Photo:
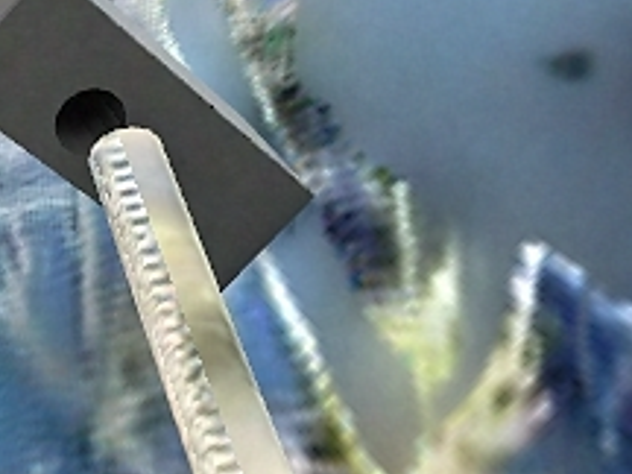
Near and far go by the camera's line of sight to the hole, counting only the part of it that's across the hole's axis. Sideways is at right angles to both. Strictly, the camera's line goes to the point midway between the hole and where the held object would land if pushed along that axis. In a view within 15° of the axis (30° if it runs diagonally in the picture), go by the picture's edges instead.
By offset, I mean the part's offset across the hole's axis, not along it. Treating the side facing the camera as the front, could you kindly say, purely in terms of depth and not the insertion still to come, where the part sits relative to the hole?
In front of it
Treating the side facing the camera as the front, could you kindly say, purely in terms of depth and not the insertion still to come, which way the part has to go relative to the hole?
Toward the back
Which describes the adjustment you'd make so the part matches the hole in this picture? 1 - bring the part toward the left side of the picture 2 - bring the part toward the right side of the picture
1
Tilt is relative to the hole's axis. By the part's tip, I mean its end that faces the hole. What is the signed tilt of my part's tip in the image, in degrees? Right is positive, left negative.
11°
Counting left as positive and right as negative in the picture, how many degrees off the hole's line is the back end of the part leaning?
11°
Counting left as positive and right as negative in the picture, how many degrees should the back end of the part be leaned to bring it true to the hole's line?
-11°
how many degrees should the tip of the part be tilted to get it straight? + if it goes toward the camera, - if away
-13°
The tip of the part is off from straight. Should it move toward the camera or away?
away
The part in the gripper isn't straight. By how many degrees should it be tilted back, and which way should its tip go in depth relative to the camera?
13°, tip away from the camera
